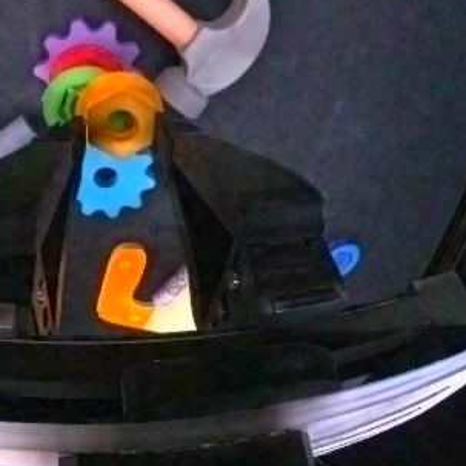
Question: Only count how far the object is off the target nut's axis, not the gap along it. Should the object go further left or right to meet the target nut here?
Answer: left
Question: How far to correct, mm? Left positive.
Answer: 13 mm
